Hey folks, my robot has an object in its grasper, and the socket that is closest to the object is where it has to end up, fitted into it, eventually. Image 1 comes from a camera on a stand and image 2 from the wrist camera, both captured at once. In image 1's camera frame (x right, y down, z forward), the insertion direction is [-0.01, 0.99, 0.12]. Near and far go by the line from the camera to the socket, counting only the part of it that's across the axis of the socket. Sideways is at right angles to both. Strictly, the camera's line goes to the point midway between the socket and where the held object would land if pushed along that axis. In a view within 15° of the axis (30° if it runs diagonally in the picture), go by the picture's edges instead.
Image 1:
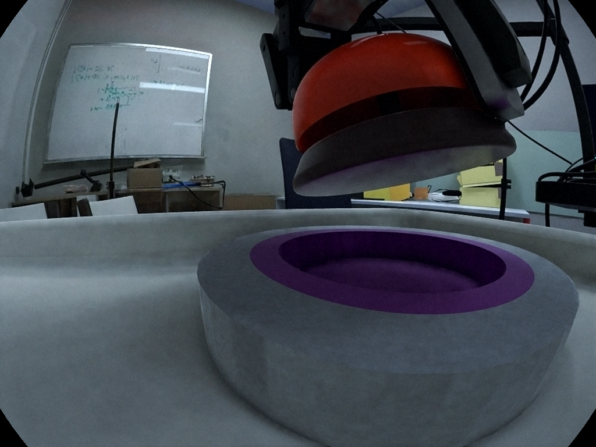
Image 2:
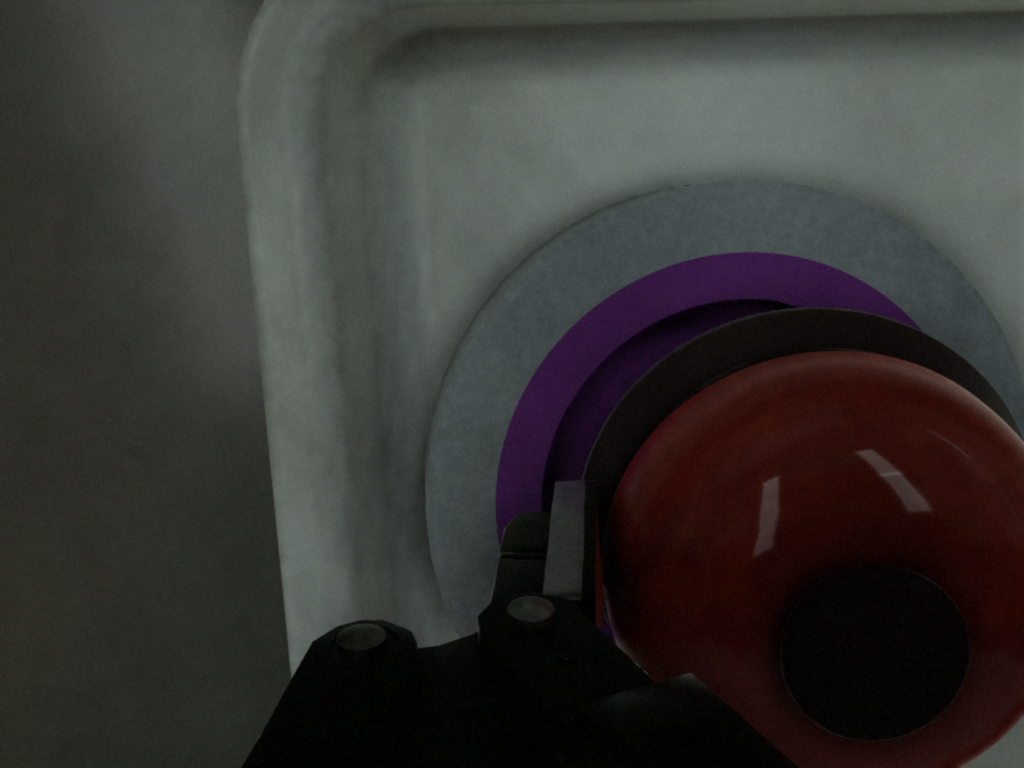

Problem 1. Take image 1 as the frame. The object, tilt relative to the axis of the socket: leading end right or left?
right
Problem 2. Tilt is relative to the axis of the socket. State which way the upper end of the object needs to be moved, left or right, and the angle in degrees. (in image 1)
Right, 12 degrees
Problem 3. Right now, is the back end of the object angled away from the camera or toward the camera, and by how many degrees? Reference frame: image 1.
Away from the camera, 2 degrees
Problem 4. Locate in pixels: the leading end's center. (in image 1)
(405,177)
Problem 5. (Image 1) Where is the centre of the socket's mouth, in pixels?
(392,248)
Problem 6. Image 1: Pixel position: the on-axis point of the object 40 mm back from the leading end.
(376,68)
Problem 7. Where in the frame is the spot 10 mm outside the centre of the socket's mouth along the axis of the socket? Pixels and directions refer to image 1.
(394,217)
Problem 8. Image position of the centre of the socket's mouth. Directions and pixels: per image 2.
(739,498)
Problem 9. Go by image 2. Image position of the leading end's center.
(797,519)
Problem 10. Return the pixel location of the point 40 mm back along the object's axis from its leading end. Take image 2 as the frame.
(860,647)
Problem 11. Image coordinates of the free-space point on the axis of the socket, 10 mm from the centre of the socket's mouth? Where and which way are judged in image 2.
(757,513)
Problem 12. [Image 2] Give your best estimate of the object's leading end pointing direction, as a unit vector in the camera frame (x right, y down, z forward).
[0.07, -0.27, 0.96]
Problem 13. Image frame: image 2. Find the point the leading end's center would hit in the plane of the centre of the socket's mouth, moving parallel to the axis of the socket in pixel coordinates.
(752,484)
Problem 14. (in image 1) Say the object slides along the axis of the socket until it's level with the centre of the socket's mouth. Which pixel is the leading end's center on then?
(402,249)
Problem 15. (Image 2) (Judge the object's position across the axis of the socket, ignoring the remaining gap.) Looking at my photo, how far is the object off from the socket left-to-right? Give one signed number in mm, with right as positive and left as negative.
+2 mm
